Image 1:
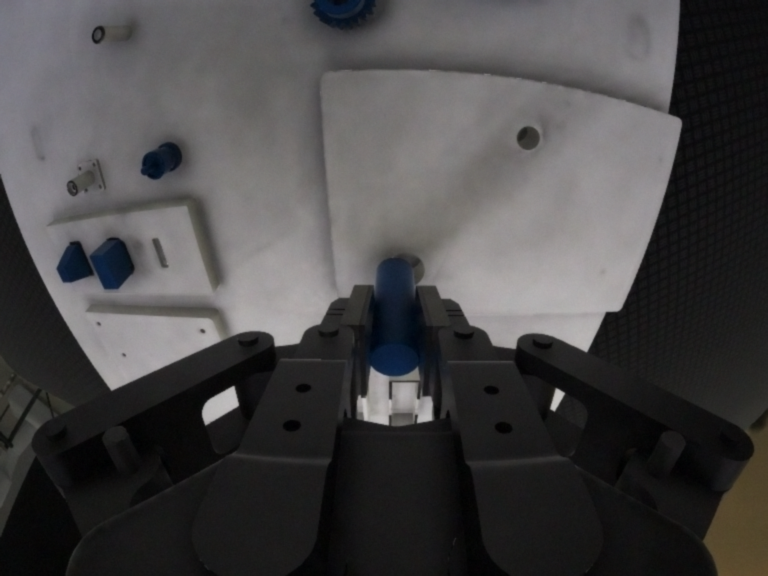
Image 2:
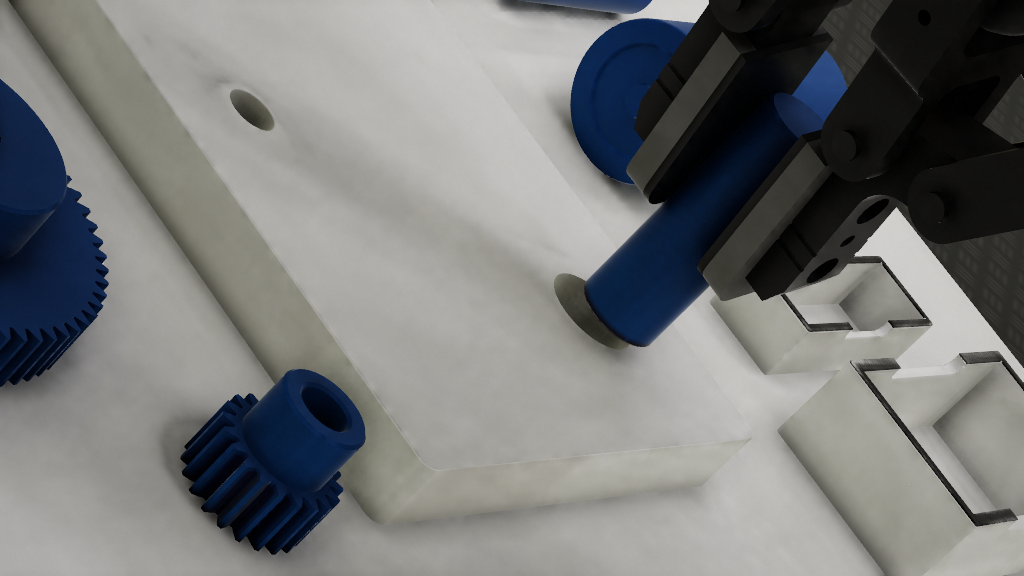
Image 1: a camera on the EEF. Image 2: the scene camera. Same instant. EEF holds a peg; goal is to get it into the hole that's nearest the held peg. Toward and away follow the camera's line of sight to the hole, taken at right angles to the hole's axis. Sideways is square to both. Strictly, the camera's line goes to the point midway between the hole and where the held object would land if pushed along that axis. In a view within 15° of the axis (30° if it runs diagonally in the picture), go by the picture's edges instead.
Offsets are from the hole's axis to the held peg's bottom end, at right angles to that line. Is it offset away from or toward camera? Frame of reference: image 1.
Toward
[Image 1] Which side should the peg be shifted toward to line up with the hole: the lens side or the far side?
the far side
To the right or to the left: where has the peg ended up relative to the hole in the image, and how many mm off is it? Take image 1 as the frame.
To the left, 4 mm
